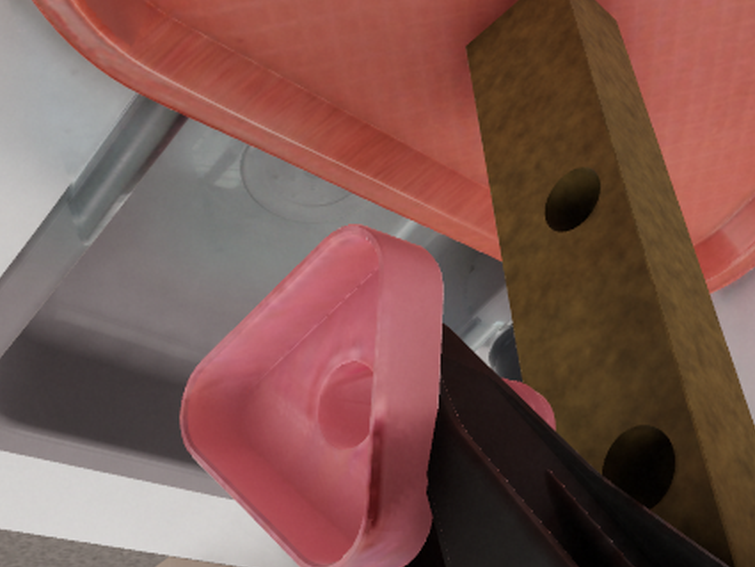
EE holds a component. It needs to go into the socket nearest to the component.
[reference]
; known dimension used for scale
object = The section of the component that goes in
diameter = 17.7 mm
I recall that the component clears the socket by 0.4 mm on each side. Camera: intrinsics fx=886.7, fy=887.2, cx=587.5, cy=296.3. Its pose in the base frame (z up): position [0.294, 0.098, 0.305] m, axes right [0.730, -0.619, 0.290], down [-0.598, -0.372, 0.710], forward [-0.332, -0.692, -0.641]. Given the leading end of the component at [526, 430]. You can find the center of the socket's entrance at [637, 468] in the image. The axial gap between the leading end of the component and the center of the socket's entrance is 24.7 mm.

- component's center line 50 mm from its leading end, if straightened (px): [310, 343]
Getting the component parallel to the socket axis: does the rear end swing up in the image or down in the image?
up
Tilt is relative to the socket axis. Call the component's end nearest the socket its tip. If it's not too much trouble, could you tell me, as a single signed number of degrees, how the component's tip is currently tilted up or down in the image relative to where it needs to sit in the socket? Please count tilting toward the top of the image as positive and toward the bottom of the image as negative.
+8°
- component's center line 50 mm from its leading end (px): [321, 401]
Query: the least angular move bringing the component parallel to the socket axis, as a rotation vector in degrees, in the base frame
[-12, 0, 0]
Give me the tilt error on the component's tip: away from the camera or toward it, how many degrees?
Away from the camera, 9°
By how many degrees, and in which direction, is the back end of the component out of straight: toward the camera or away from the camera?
9°, toward the camera
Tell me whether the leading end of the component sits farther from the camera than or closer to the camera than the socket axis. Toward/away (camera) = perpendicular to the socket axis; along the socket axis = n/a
farther
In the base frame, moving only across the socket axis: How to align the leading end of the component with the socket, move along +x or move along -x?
+x
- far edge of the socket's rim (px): [605, 455]
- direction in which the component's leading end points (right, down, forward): [0.55, 0.21, 0.81]
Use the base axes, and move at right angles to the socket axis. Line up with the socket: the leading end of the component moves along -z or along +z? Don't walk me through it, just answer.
+z
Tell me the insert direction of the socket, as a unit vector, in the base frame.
[0.00, -1.00, 0.00]
